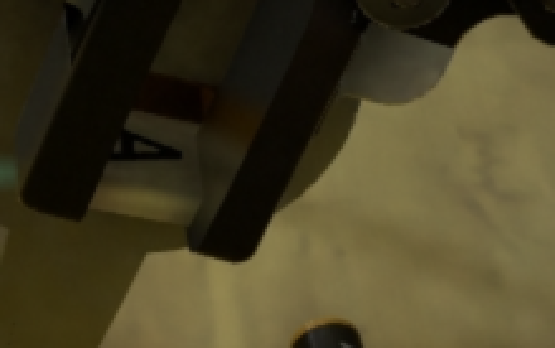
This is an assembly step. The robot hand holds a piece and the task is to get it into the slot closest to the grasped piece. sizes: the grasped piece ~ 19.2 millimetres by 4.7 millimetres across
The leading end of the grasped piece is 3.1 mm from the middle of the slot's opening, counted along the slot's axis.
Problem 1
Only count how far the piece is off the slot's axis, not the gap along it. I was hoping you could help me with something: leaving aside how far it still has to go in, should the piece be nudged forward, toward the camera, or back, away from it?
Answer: forward
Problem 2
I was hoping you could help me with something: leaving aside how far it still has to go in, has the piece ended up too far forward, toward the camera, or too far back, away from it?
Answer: back
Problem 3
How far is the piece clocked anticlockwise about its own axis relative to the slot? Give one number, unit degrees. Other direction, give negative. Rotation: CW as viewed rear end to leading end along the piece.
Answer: 1
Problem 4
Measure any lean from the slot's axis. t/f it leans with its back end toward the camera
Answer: true
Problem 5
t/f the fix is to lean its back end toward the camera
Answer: false
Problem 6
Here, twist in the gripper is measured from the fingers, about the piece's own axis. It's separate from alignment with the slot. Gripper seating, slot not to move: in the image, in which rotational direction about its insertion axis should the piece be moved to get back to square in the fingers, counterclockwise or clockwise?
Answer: Clockwise
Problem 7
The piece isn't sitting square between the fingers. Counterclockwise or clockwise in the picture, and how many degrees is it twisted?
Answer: Counterclockwise, 6°
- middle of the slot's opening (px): [136, 90]
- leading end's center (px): [133, 122]
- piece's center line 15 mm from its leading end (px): [138, 184]
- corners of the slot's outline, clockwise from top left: [65, 56], [217, 90], [204, 121], [54, 89]
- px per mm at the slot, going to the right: 7.8
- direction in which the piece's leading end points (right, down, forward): [-0.29, -0.57, 0.77]
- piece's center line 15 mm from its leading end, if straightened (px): [138, 194]
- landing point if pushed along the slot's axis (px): [132, 108]
